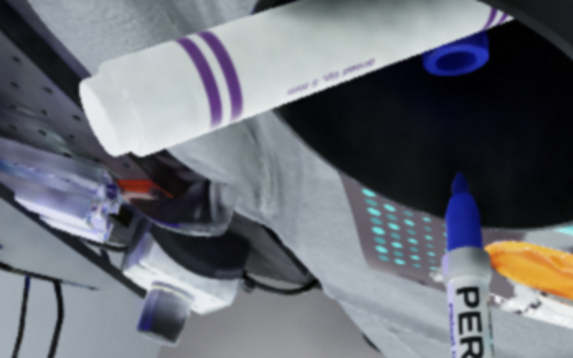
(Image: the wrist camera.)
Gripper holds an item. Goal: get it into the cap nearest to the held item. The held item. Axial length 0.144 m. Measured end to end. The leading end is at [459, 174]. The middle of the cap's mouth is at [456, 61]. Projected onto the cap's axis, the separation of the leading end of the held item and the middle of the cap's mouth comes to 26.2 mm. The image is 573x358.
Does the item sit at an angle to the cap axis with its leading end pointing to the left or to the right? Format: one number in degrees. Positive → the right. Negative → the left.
1
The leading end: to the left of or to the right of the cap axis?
left
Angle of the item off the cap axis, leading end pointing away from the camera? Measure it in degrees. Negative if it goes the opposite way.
18
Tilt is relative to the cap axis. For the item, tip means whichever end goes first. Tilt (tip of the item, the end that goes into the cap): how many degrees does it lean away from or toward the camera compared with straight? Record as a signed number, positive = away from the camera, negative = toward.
18°
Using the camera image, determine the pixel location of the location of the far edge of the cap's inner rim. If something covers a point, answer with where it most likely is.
[456, 70]
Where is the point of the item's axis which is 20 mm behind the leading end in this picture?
[464, 248]
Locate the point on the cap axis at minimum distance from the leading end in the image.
[465, 173]
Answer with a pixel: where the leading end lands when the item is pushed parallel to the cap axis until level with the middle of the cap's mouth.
[449, 62]
